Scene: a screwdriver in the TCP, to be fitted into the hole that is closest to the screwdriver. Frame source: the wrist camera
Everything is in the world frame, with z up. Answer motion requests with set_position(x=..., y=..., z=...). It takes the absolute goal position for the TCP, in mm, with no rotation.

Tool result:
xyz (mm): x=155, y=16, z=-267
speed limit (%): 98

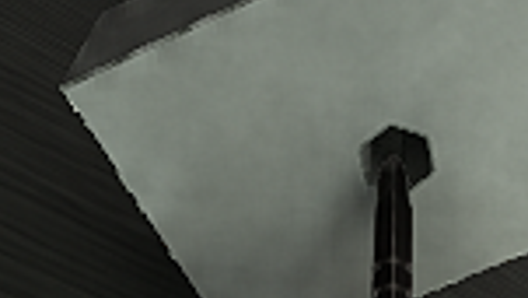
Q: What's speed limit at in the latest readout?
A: 98%
